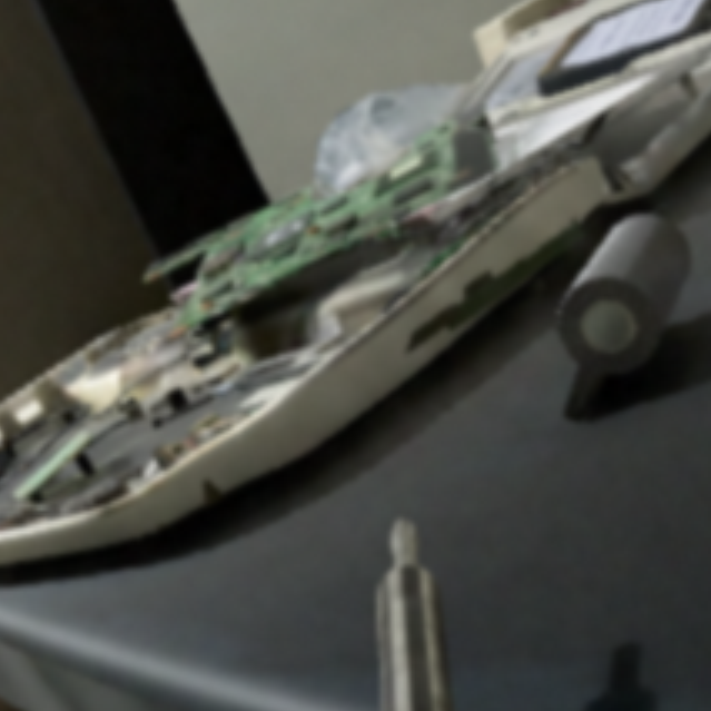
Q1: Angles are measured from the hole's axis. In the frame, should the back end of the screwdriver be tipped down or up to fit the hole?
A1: up

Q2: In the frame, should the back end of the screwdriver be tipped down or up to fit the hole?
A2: up

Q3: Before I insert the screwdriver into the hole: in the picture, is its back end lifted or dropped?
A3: Dropped

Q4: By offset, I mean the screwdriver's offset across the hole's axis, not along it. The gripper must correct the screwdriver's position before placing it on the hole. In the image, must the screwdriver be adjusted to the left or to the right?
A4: To the right

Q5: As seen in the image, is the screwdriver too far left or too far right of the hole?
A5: Too far left

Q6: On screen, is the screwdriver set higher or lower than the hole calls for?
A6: higher

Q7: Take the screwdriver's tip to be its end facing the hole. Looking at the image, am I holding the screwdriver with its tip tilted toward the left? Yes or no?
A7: Yes

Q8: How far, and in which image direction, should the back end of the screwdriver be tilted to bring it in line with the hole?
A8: 21° to the left

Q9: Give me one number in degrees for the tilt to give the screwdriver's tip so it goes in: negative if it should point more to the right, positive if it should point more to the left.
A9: -21°
